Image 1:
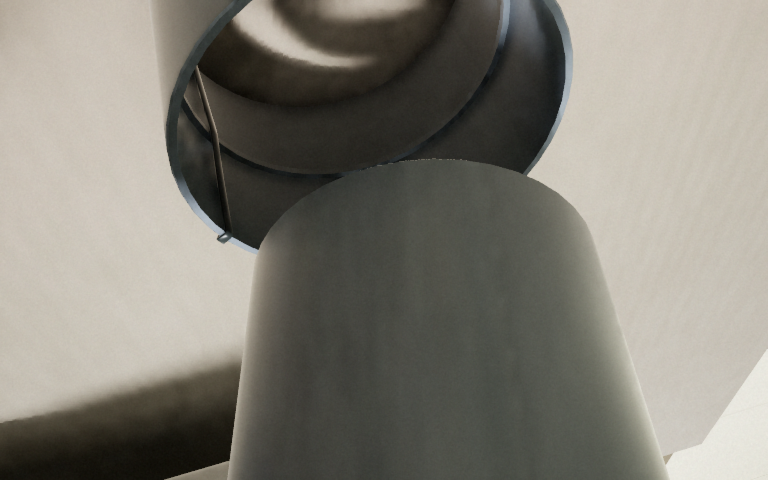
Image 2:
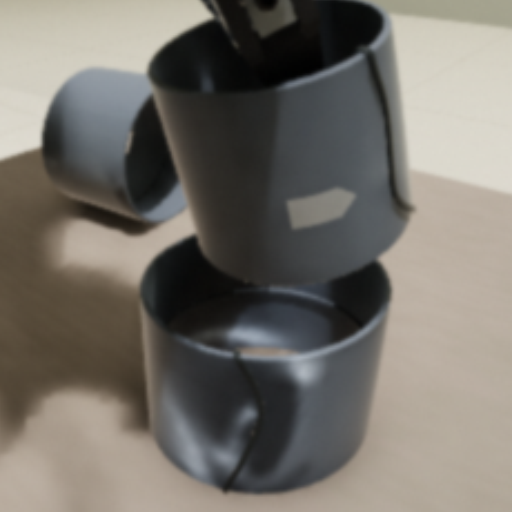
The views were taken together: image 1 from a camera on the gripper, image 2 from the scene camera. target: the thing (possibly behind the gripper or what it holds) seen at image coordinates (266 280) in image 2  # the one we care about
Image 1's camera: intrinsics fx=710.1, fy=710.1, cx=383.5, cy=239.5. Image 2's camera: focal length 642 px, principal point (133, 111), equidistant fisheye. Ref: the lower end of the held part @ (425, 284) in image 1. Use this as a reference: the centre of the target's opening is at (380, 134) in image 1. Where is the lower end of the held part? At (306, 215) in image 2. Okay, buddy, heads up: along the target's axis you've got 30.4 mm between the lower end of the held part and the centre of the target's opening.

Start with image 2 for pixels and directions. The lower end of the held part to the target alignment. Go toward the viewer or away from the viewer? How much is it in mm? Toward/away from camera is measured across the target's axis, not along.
Away, 8.9 mm
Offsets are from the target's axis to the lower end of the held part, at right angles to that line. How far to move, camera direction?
8.9 mm away from the camera.
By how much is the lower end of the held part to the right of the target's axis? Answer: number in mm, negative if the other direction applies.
12.8
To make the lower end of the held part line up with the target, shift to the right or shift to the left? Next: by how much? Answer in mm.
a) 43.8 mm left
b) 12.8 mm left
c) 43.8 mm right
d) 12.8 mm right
b
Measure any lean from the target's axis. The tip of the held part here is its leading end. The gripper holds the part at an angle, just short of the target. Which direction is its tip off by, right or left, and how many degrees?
Right, 11 degrees
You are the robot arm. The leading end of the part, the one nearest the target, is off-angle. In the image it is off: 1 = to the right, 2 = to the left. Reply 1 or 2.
1
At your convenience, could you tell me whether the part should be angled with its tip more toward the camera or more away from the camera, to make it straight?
Toward
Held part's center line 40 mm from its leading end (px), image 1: (441, 466)
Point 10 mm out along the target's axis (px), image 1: (393, 165)
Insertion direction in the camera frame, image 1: [-0.27, -0.74, 0.62]
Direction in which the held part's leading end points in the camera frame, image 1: [-0.03, -0.73, 0.68]
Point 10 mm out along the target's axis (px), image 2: (266, 256)
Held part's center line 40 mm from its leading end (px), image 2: (284, 105)
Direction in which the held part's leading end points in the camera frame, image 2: [0.29, 0.88, 0.38]
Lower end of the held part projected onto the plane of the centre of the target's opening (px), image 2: (301, 295)
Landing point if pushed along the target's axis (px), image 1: (385, 183)
